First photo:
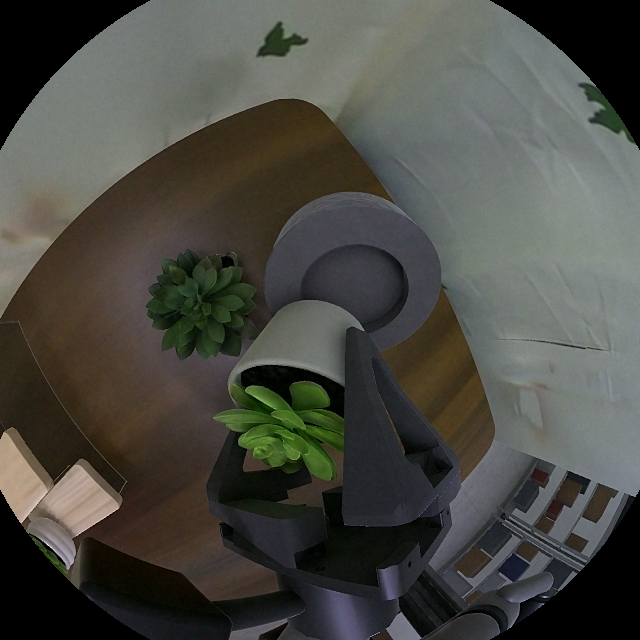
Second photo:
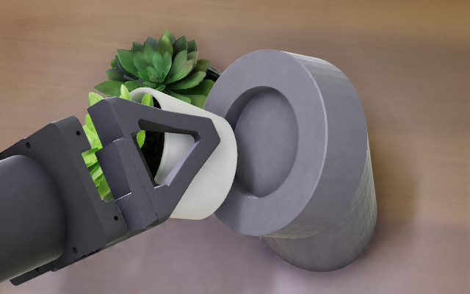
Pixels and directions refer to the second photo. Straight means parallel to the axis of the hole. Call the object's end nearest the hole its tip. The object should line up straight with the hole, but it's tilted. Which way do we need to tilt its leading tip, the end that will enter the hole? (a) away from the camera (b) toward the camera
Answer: a
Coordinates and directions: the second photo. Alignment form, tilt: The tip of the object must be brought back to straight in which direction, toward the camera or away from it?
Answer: The tip must be brought back 9° away from the camera.
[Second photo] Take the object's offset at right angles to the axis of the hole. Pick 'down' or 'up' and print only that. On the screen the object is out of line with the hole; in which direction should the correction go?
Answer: up
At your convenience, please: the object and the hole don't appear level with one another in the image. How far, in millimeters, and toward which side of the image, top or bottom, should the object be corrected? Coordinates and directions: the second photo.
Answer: Toward the top, 18 mm
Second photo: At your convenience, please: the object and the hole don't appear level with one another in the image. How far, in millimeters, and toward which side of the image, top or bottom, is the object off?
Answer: Toward the bottom, 18 mm
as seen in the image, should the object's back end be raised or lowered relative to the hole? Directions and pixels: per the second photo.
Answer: it should be lowered.
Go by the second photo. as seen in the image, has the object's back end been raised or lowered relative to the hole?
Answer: it's been raised.
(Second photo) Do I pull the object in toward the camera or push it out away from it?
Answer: Pull it in toward the camera, 29 mm.
